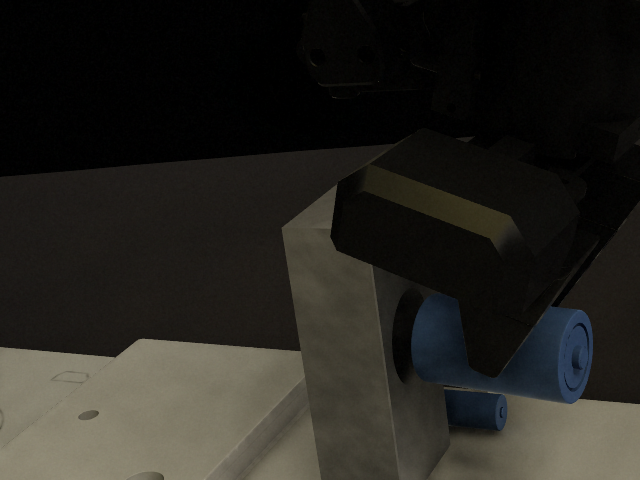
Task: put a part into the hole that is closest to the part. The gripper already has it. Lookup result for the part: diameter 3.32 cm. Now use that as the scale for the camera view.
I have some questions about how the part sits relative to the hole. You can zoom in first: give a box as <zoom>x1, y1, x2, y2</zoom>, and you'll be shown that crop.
<zoom>280, 120, 640, 480</zoom>
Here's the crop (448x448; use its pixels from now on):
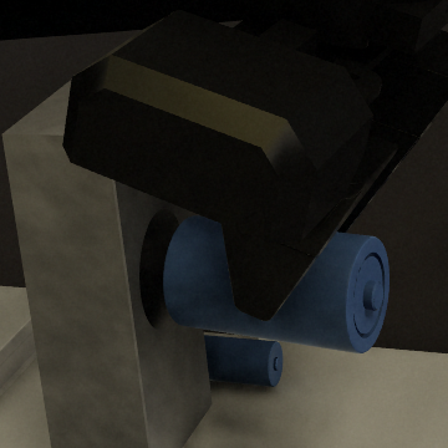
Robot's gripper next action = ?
Swing the part's tail end 4° up in the image and 6° farther from the camera, pivoting on its leading end. Then push it straight in.
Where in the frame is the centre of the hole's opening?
[162, 269]
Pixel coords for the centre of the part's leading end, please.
[187, 270]
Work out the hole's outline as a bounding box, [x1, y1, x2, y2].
[139, 208, 184, 330]
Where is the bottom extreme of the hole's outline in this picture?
[159, 330]
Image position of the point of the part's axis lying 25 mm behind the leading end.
[262, 280]
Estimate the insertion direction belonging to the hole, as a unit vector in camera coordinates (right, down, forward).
[-0.90, -0.02, 0.44]
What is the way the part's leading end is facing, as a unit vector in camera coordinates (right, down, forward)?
[-0.84, -0.08, 0.53]
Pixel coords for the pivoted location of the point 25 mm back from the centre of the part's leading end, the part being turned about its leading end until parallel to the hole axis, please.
[266, 274]
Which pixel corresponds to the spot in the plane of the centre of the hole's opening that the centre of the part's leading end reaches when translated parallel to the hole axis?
[163, 269]
